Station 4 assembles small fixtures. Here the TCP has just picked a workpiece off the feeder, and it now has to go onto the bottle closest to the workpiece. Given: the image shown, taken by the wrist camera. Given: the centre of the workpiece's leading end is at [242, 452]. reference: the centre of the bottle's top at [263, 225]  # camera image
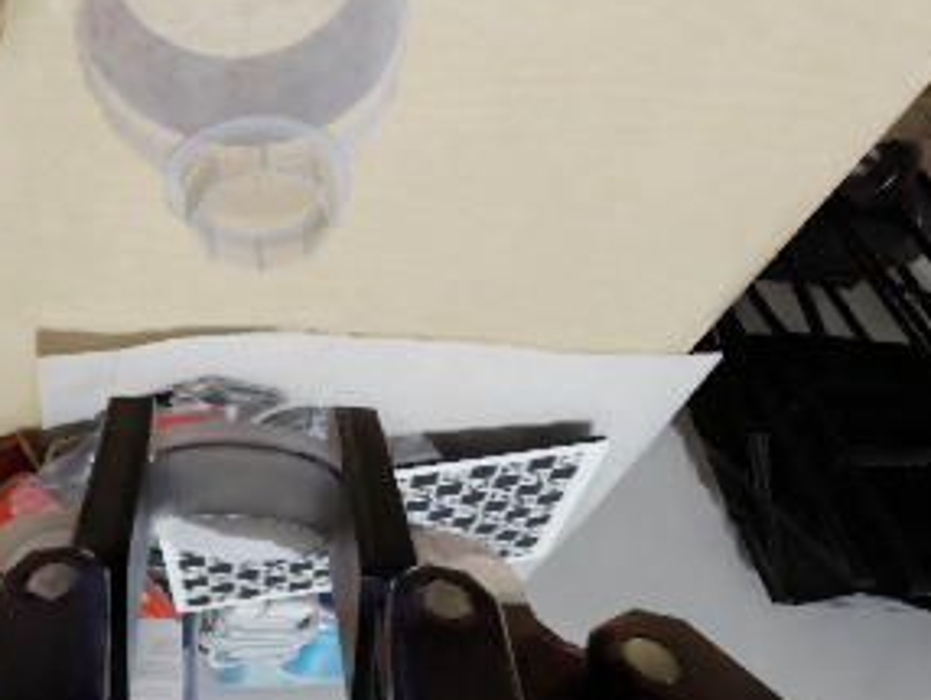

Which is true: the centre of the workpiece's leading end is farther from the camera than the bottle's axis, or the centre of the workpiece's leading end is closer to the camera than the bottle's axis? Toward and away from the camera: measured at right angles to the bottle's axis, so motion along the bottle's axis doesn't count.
farther

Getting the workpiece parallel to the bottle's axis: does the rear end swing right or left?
right

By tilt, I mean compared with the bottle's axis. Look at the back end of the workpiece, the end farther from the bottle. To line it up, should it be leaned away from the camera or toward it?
Toward it

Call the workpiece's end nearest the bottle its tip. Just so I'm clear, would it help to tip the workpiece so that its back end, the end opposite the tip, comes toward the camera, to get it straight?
Yes

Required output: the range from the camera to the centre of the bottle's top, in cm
13.0 cm

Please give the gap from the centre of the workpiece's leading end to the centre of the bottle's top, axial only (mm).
27.0 mm

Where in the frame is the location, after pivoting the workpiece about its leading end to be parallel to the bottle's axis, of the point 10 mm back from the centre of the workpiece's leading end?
[246, 521]

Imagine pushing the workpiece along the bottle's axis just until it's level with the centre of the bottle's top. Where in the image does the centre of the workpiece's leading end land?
[234, 304]

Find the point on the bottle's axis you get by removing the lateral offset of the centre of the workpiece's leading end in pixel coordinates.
[277, 376]
